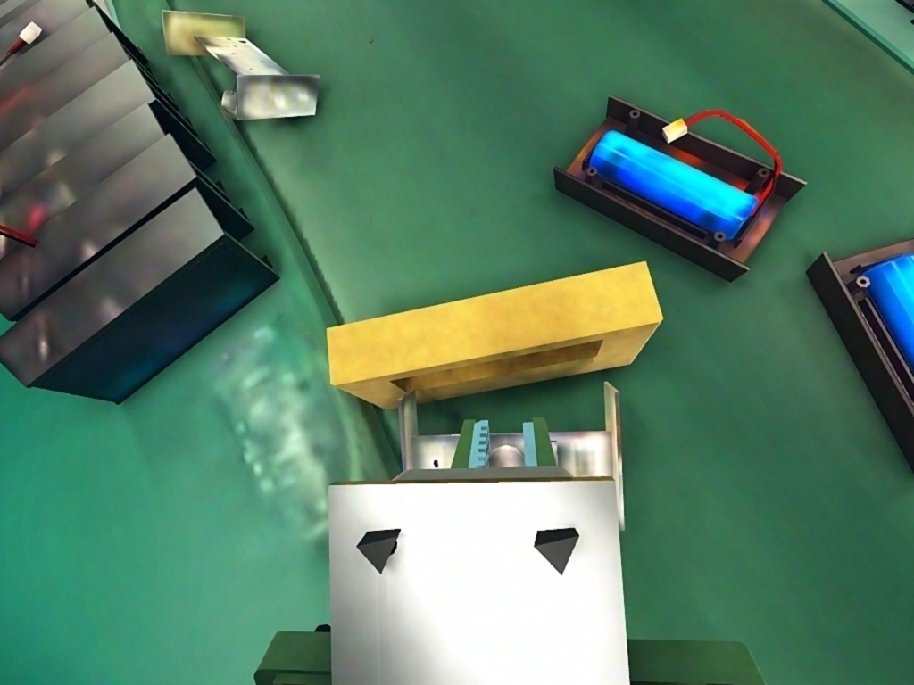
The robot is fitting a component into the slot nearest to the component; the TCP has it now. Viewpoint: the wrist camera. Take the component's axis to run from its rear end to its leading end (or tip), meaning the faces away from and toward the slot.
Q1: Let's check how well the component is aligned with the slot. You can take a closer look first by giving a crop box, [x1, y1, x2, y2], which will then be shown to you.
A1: [350, 210, 770, 630]
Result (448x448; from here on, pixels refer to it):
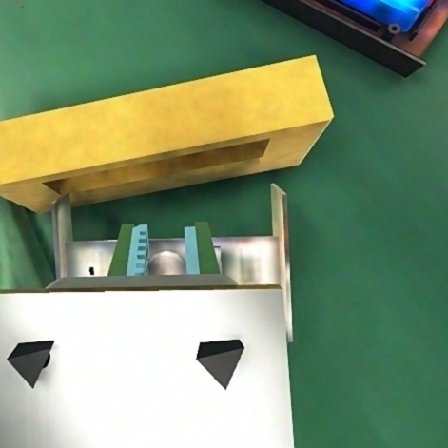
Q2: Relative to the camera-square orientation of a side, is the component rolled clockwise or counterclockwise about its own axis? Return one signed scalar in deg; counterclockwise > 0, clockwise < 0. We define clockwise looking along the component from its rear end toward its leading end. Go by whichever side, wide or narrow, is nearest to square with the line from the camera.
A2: 3
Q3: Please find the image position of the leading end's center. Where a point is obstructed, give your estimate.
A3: x=166, y=192
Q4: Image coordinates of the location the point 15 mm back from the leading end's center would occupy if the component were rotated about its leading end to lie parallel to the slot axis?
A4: x=175, y=240
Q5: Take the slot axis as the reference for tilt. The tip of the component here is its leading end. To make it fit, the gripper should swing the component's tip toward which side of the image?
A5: Left
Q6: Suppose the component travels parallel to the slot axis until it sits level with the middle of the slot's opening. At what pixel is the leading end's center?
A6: x=161, y=166
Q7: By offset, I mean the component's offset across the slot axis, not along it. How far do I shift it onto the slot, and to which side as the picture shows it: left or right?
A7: 1.8 mm to the left
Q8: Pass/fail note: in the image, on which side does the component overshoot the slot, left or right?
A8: Right
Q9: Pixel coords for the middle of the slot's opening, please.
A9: x=156, y=169
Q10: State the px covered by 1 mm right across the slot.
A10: 3.1
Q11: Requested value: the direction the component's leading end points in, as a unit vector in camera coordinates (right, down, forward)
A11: [-0.06, -1.00, -0.06]
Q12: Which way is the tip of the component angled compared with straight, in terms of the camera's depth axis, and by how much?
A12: Toward the camera, 21°
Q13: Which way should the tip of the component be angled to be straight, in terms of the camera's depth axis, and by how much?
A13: Away from the camera, 21°
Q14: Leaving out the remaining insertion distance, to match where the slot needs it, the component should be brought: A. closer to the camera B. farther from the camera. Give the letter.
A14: B
